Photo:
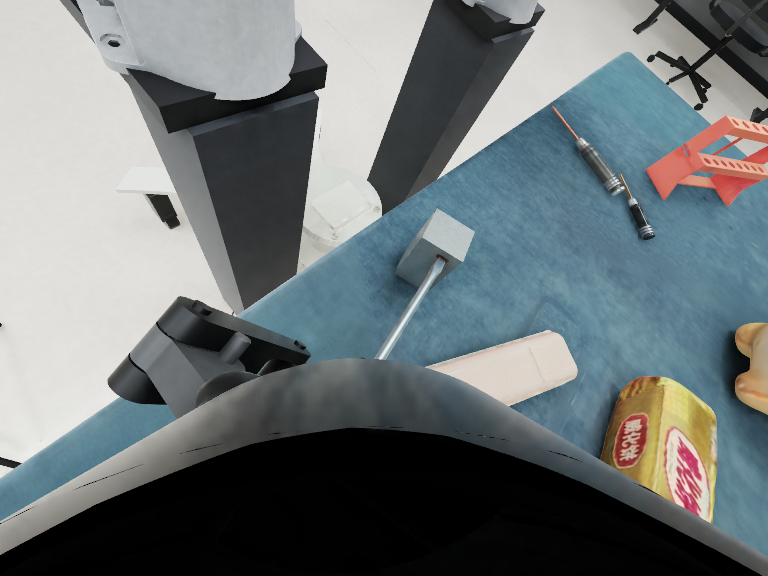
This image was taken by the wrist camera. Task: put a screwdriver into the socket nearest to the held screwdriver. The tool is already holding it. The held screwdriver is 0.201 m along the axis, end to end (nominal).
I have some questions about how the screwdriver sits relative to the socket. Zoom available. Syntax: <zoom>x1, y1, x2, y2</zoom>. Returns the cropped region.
<zoom>390, 210, 490, 310</zoom>
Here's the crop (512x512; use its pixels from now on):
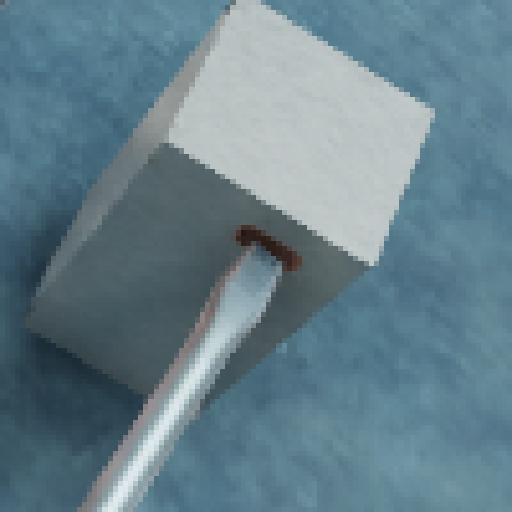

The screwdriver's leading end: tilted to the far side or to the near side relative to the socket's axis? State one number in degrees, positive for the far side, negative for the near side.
8

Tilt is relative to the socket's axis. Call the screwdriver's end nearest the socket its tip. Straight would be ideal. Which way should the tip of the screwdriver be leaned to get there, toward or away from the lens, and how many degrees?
Toward the lens, 8°

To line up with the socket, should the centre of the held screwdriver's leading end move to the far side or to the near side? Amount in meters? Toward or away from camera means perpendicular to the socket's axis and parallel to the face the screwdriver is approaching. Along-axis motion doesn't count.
near side, 0.0002 m

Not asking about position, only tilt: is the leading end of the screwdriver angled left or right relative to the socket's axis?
right

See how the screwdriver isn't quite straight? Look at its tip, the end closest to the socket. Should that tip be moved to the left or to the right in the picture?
Left
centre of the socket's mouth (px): x=267, y=248
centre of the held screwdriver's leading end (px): x=267, y=254
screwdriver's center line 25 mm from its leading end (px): x=200, y=364
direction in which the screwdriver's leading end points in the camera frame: [0.48, -0.66, 0.57]
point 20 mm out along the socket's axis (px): x=221, y=351
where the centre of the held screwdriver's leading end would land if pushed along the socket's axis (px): x=269, y=250
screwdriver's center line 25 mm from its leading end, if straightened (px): x=210, y=384
